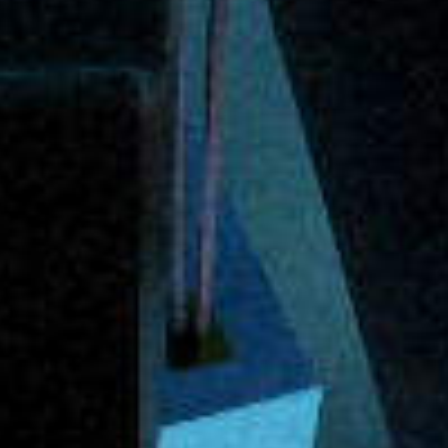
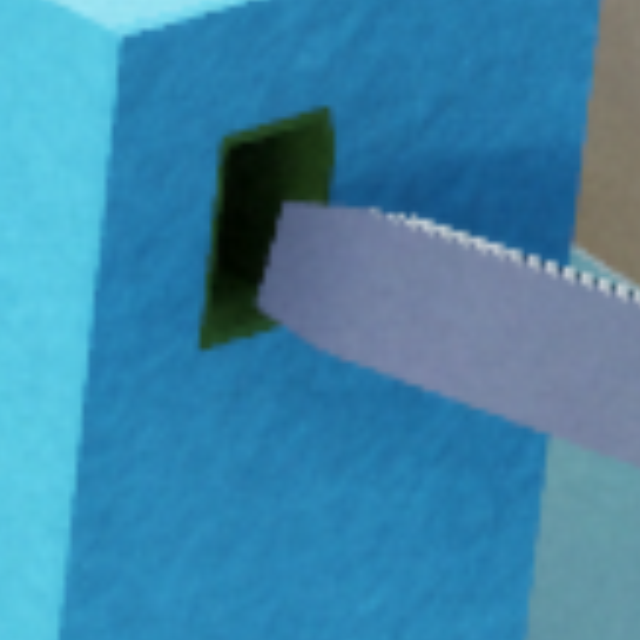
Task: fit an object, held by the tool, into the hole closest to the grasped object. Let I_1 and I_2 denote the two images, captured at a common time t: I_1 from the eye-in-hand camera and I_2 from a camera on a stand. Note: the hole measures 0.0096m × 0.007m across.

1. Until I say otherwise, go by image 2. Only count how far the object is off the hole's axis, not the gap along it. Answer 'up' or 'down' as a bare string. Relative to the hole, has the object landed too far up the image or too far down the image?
down
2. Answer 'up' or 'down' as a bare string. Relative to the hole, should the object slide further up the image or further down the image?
up
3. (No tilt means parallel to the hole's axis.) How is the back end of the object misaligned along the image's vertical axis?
Tilted up
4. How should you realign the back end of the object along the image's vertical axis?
Tilt it down
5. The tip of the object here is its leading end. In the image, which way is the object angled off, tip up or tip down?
Tip down
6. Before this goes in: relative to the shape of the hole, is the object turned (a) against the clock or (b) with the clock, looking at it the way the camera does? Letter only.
b
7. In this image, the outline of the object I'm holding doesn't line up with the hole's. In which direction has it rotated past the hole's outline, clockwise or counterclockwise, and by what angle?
Clockwise, 19°.
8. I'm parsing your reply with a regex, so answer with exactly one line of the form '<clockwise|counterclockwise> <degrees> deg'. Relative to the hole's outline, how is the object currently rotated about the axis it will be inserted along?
clockwise 19 deg
